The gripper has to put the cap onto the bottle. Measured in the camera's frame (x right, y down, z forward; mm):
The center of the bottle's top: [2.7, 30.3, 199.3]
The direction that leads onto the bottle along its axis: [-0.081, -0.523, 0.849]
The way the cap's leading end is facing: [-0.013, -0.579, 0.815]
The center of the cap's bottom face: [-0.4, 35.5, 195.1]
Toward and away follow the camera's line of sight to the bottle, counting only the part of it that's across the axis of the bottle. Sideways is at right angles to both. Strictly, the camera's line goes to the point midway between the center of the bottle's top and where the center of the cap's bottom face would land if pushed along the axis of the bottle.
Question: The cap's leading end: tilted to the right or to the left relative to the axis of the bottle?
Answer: right

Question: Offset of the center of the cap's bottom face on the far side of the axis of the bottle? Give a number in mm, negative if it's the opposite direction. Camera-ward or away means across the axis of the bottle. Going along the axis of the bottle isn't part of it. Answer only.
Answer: 1.8

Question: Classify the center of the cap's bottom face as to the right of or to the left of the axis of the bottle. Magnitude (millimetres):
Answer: left, 3.7 mm

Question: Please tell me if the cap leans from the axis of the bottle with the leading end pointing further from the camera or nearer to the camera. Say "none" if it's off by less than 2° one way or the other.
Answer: nearer
